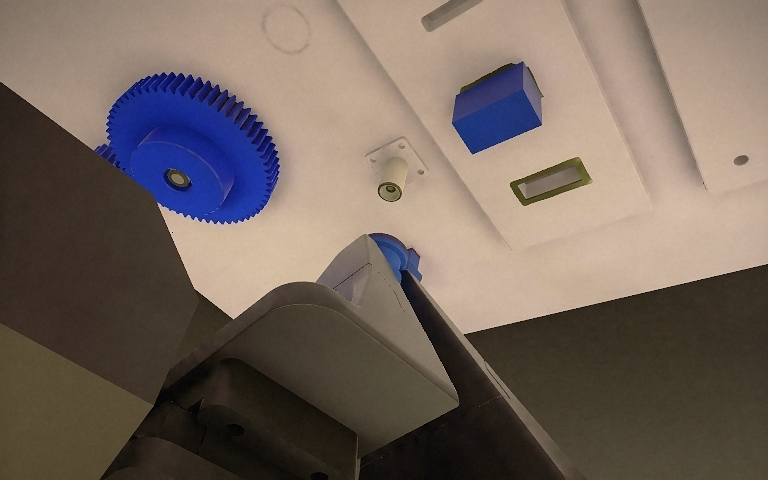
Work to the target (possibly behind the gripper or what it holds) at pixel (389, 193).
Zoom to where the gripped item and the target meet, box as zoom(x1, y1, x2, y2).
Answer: zoom(340, 130, 510, 300)
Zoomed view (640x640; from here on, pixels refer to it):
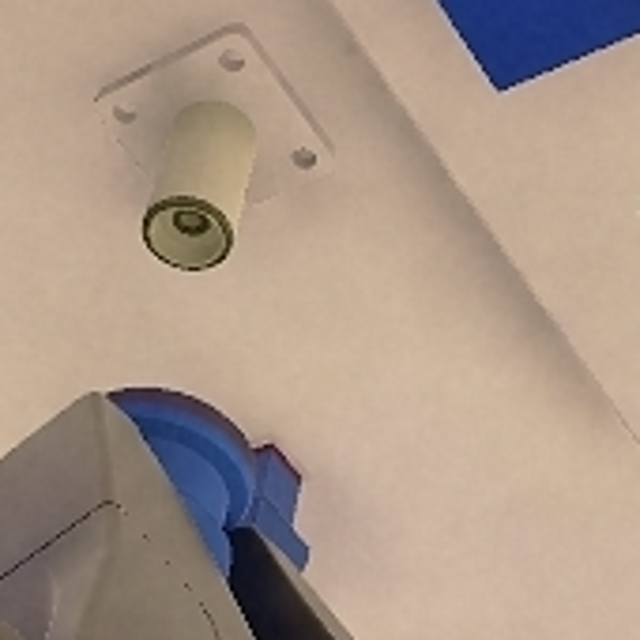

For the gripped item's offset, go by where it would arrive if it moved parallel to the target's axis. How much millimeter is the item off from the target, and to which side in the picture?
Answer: 2.6 mm to the right

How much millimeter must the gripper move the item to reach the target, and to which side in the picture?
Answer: 2.6 mm to the left

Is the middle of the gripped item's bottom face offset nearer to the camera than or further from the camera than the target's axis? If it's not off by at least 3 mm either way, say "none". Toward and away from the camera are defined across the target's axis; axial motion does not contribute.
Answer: nearer
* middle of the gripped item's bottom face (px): (164, 449)
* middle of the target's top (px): (186, 237)
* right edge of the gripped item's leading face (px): (257, 475)
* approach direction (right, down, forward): [0.18, -0.71, 0.69]
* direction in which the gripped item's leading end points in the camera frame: [0.19, -0.70, 0.68]
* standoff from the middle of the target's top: 31.8 mm
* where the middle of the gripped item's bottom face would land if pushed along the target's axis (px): (230, 186)
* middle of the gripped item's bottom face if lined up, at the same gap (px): (116, 499)
